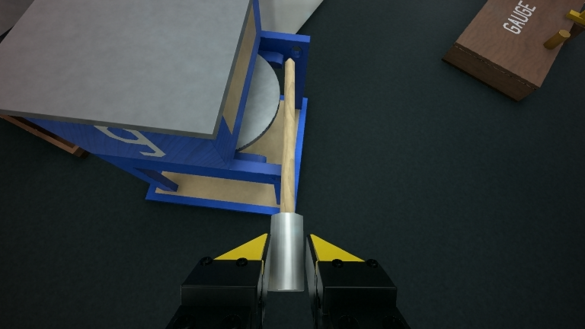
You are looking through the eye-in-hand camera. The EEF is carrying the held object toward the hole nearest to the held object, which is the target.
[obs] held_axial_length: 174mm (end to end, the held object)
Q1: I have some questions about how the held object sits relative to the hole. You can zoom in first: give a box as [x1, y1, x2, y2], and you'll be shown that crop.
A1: [230, 20, 330, 120]
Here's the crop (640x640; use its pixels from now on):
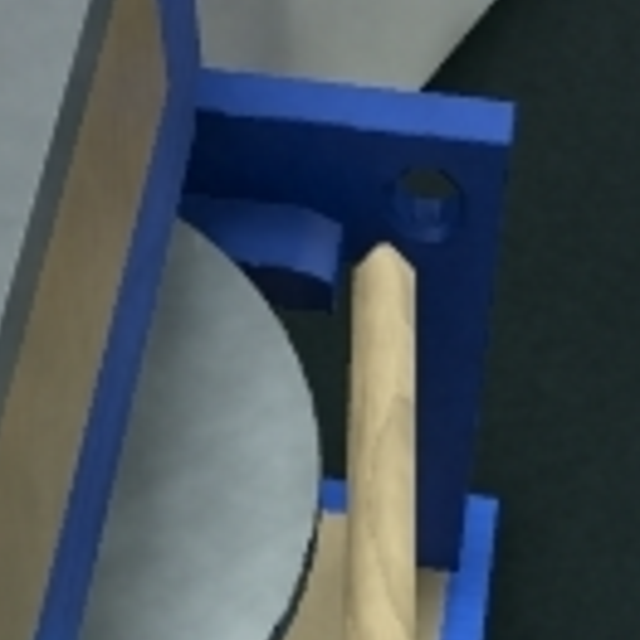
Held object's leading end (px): (385, 255)
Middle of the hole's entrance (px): (425, 205)
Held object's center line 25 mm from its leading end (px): (382, 378)
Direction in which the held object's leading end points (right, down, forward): [0.01, -0.86, 0.51]
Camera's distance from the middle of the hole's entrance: 22.6 cm
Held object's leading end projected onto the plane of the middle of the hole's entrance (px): (395, 187)
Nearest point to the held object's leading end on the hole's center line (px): (415, 272)

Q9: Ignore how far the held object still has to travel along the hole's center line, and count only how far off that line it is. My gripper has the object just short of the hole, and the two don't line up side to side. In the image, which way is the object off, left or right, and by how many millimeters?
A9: Left, 4.3 mm

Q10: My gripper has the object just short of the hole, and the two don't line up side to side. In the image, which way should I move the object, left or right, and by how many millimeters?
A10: Right, 4.3 mm

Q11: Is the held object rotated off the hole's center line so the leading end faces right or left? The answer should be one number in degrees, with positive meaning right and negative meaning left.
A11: -5

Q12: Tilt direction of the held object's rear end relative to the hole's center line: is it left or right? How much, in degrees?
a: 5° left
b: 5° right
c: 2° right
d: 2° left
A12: b

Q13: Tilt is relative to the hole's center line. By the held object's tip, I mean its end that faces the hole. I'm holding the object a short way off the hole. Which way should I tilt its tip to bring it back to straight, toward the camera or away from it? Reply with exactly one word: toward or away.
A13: toward

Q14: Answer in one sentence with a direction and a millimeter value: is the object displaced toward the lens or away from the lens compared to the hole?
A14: It is displaced 2.0 mm toward the lens.
